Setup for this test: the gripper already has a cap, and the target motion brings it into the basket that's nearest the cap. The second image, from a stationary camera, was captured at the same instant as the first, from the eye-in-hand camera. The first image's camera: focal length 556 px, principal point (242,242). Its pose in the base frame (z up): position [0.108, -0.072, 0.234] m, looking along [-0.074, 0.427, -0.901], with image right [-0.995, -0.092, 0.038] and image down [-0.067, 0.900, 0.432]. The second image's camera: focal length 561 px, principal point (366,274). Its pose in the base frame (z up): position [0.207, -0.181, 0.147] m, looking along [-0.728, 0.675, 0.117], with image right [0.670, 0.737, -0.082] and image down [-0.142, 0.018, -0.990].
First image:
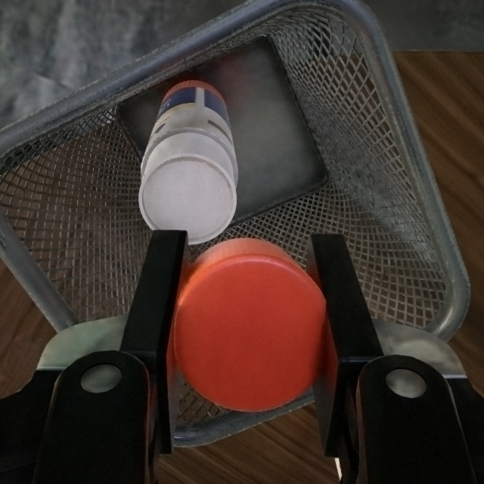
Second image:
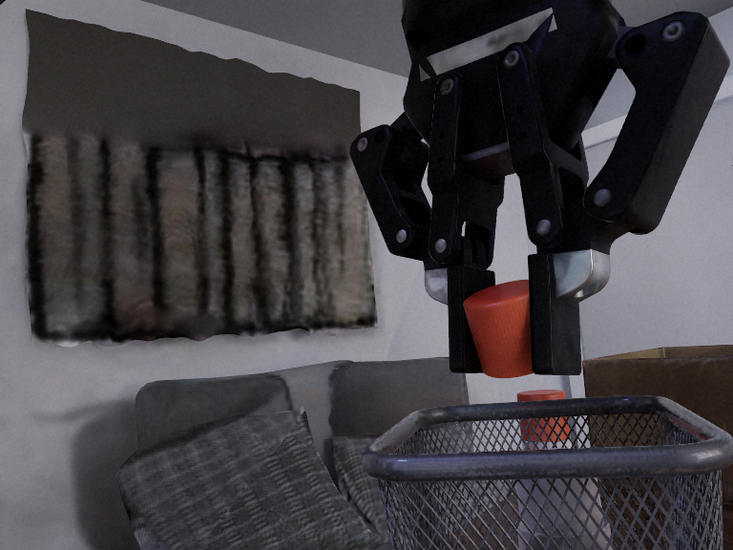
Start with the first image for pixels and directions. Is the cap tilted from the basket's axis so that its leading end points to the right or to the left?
left
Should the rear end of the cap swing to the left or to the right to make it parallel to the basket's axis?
left
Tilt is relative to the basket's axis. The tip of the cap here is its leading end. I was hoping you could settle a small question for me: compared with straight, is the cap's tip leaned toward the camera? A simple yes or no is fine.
No
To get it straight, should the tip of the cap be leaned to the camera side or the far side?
Lean it 19.6° to the camera side.
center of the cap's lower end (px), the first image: (244,302)
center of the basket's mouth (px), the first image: (237,257)
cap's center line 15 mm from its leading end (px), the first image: (248,319)
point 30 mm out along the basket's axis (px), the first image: (242,328)
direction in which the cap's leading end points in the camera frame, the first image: [-0.05, -0.10, 0.99]
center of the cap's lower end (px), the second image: (521,361)
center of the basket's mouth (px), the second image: (530,422)
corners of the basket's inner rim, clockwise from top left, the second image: (363,454), (423,409), (650,398), (727,445)
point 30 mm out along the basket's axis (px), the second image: (520,332)
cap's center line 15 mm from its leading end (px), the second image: (509,320)
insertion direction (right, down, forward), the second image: [0.08, 0.99, -0.12]
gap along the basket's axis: 20.2 mm
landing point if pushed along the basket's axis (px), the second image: (528,422)
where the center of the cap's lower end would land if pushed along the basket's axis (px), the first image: (241,257)
